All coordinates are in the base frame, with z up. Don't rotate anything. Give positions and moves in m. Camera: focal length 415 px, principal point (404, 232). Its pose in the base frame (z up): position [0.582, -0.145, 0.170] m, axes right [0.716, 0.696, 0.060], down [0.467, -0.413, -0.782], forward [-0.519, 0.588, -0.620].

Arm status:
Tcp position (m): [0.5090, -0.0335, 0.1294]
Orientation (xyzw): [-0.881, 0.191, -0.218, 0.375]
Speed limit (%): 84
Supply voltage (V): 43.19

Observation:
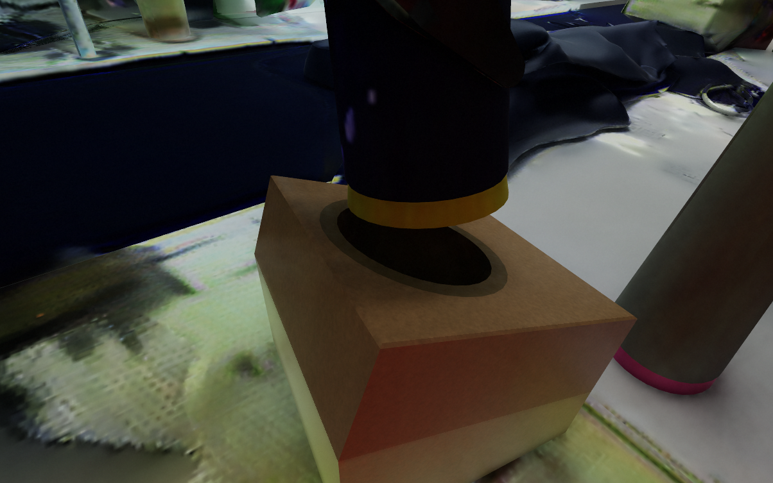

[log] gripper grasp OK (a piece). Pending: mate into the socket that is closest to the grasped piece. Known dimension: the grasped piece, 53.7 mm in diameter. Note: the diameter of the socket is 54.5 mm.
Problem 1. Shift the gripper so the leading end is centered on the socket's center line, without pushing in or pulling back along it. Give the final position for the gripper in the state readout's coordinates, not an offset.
[0.5133, -0.0367, 0.1307]

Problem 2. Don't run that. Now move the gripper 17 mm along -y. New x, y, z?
[0.5090, -0.0505, 0.1294]
